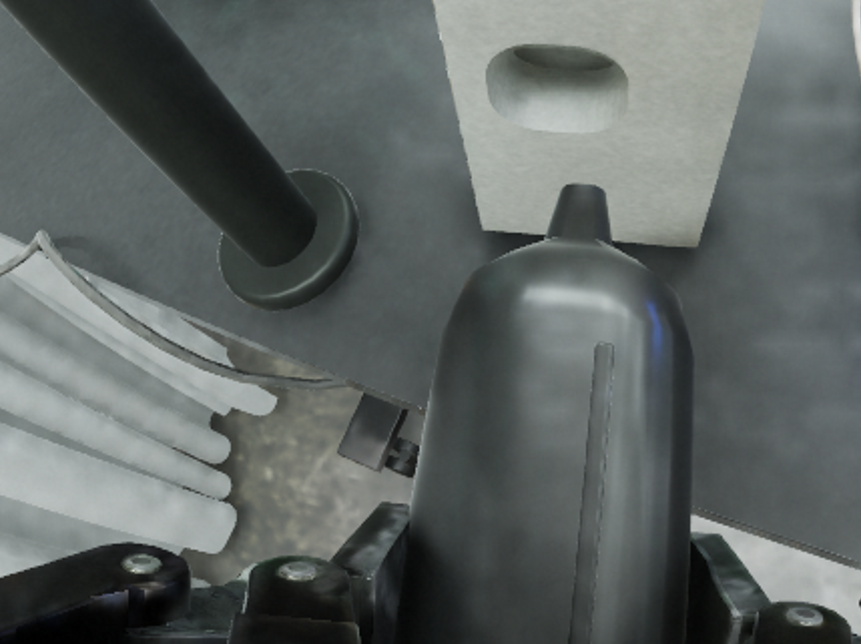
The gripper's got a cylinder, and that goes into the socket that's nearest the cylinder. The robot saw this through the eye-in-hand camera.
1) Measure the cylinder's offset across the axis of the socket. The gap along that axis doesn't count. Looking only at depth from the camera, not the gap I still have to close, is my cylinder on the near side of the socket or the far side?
It's on the near side.

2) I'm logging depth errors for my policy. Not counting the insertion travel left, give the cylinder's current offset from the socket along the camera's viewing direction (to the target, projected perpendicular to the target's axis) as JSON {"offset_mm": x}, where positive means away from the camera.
{"offset_mm": -2.6}

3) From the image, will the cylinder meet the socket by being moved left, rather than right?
Yes

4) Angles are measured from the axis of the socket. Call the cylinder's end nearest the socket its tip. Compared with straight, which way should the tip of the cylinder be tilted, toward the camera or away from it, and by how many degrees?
Toward the camera, 3°

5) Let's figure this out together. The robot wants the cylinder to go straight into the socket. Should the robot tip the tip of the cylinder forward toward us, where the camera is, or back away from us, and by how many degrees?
Forward toward us, 3 degrees.

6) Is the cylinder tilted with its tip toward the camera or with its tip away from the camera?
It's tilted 3° with its tip away from the camera.
